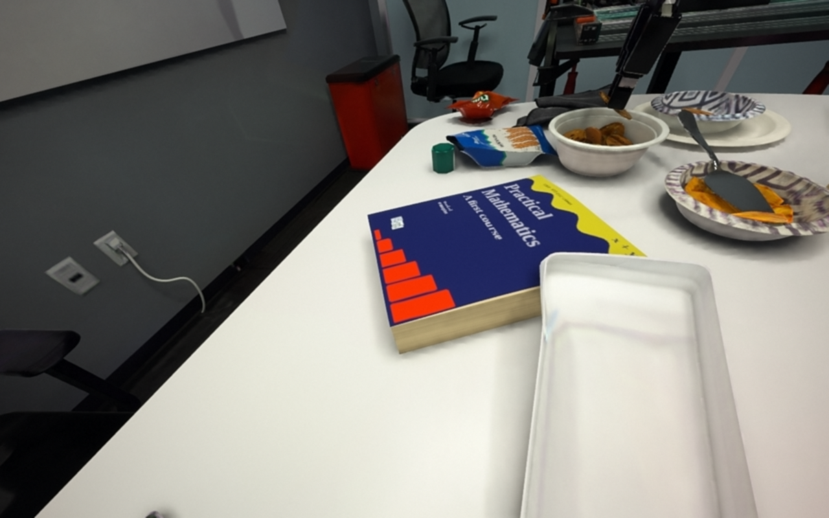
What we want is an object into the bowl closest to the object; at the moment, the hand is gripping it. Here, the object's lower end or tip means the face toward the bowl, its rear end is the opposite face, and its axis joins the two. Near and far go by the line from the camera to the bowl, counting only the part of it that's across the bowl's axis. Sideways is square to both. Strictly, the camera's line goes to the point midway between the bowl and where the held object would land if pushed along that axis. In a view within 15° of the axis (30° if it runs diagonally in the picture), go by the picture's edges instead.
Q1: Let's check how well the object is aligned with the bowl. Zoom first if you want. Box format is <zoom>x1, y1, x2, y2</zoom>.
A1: <zoom>510, 20, 700, 210</zoom>
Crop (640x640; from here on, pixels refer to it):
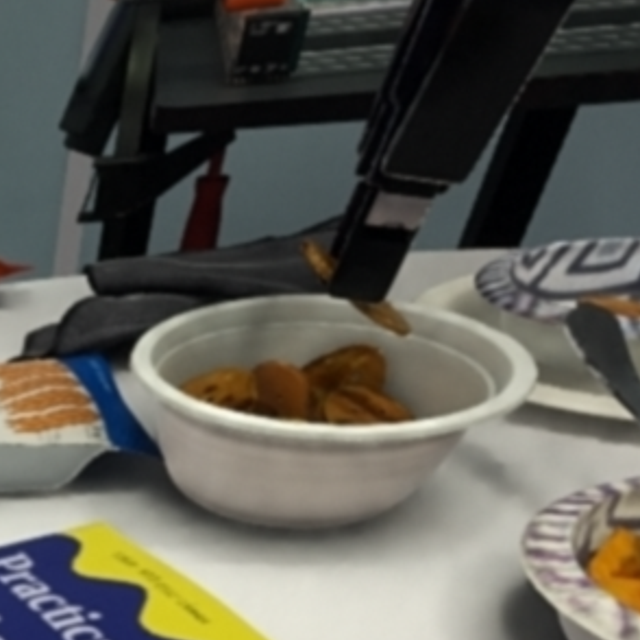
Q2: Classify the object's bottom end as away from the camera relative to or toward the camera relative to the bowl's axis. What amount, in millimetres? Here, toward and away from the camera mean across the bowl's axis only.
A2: Can't tell exactly from this view: probably between 16.0 mm toward and 5.0 mm toward. A closer look or another angle would help.
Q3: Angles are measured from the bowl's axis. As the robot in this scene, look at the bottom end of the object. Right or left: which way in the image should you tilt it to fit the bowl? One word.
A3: right
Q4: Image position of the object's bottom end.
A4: (350, 294)
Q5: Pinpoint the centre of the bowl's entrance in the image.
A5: (321, 355)
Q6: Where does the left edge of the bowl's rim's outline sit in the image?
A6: (153, 344)
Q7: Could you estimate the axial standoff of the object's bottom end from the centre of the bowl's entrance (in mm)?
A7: 28.6
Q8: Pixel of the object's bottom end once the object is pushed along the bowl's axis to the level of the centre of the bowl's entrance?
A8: (327, 364)
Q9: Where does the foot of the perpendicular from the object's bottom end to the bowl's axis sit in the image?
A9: (344, 286)
